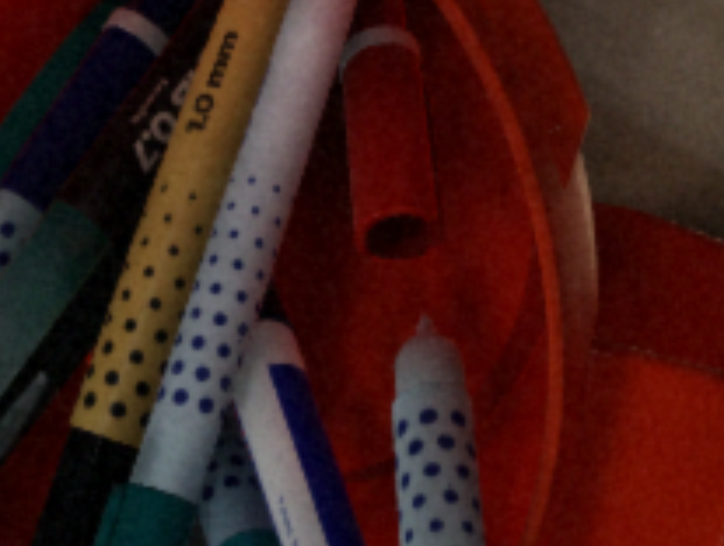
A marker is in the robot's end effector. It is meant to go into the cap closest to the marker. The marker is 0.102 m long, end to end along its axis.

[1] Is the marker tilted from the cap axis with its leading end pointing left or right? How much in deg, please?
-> right, 1°
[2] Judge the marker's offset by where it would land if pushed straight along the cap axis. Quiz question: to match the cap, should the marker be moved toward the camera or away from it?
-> Away from it
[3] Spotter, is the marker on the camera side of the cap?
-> Yes
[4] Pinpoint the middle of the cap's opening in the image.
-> [399, 237]
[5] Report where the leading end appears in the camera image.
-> [425, 315]
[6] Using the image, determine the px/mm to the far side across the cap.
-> 4.8
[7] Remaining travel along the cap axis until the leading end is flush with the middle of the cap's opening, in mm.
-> 15.5 mm
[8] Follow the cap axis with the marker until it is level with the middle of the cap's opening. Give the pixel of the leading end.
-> [415, 222]
